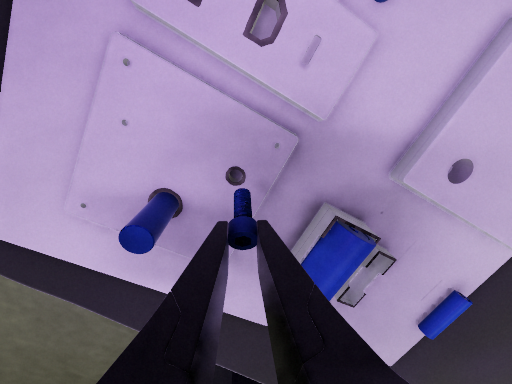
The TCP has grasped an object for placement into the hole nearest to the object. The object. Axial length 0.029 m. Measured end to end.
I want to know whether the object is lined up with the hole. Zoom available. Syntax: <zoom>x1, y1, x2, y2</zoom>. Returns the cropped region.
<zoom>200, 150, 300, 250</zoom>
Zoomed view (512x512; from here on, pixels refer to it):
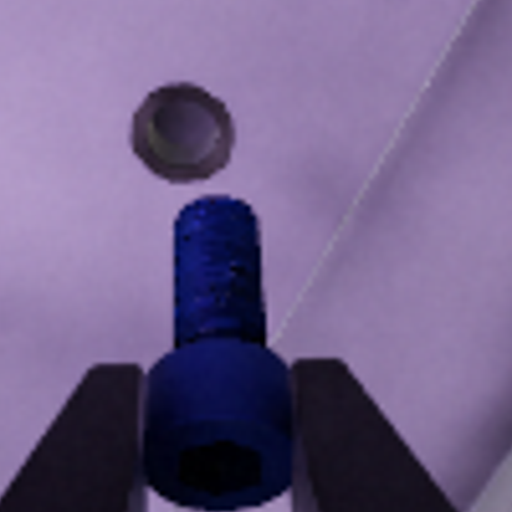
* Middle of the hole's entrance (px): (182, 134)
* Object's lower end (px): (216, 222)
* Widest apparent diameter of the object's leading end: 85 px
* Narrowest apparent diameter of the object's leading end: 62 px
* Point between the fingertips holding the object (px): (202, 406)
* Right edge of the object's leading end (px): (259, 223)
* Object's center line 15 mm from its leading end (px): (216, 339)
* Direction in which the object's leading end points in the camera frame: [-0.05, -0.67, 0.74]
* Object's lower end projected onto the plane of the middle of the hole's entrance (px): (214, 133)
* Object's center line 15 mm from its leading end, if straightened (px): (217, 287)
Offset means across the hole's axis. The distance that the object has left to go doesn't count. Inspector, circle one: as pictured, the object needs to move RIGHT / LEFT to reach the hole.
Left
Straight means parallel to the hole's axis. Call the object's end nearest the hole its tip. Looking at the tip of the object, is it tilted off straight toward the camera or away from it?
Toward
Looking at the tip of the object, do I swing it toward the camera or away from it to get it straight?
Away
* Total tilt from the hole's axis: 21 degrees
